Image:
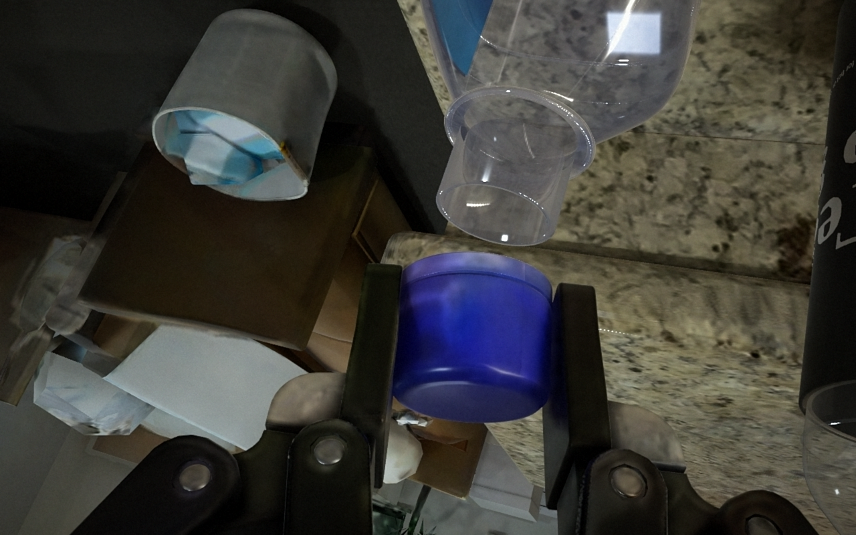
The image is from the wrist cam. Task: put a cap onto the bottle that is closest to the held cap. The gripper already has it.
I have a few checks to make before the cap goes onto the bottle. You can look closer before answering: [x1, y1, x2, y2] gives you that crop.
[340, 200, 660, 520]
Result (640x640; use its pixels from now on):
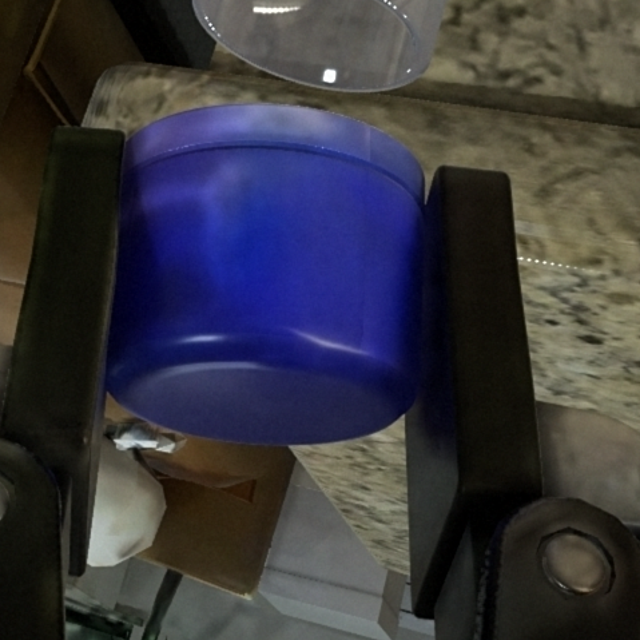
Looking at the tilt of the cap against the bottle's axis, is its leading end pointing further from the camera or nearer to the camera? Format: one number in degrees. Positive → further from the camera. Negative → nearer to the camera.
5
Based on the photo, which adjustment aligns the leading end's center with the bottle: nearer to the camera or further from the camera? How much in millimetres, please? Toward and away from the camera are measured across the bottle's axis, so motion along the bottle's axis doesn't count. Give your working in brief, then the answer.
Leading end at (268, 178), bottle at (310, 30)
Gap along the axis ≈ 16.2 mm
Pushed straight on, it lands at (311, 39)
Its miss has a component of 8.2 px further from the camera
Scale that way ≈ 4.57 px/mm
Offset = 8.2 / 4.57 = 1.8 mm
Final answer: 1.8 mm nearer
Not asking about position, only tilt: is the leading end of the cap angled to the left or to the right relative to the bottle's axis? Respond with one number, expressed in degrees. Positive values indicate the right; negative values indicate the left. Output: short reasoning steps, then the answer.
Leading end at (268, 178)
20 mm back along its center line: (257, 370)
If it were straight, that would be at (211, 367)
The difference has a component of 44.5 px to the right
At about 10.76 px/mm, that's 44.5 / 10.76 = 4.1 mm
Its back end leans asin(4.1 / 20) = 12° that way, so its leading end points to the left
Final answer: -12
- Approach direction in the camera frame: [0.29, -0.88, 0.38]
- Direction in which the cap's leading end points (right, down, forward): [0.08, -0.88, 0.47]
